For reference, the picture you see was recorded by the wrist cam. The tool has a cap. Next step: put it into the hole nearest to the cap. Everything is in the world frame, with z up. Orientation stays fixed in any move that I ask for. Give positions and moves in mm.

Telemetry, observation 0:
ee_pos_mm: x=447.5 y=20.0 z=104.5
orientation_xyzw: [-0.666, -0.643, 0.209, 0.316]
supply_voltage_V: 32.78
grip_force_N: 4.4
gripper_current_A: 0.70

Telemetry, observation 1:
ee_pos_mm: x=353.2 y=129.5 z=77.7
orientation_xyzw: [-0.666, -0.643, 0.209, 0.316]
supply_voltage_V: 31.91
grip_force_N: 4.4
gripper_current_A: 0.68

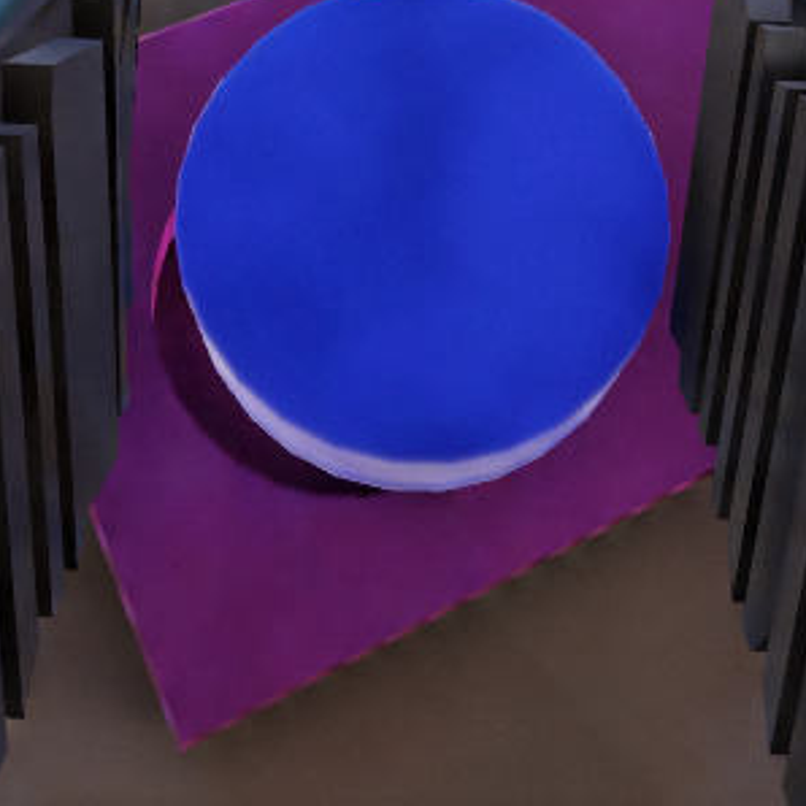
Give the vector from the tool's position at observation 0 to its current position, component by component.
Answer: x=-94.3 y=109.5 z=-26.8
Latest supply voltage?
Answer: 31.91 V
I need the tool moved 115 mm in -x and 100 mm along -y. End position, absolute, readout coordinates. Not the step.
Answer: x=238.2 y=29.5 z=77.7
